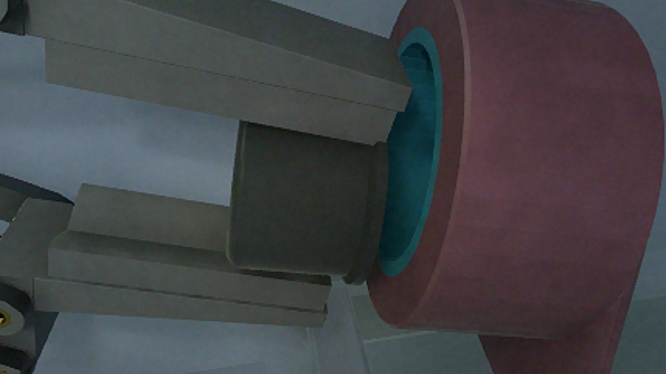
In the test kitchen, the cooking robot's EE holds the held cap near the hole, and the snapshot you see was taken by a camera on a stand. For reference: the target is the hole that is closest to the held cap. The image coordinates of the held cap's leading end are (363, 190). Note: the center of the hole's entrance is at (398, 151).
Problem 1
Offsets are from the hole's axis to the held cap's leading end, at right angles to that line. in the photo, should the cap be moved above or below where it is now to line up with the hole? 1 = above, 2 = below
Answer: 1
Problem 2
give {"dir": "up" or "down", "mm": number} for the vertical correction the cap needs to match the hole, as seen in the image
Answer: {"dir": "up", "mm": 8.5}
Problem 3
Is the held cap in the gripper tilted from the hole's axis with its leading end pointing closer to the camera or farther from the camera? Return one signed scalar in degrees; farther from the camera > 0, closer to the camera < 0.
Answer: 0
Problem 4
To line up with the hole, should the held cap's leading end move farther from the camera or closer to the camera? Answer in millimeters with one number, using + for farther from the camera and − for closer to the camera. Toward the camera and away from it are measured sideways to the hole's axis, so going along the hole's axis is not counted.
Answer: -5.4
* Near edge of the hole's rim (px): (433, 150)
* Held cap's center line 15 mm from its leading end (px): (290, 183)
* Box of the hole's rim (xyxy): [371, 42, 436, 260]
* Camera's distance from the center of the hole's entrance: 10.6 cm
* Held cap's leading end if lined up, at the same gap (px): (374, 149)
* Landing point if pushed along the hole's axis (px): (386, 193)
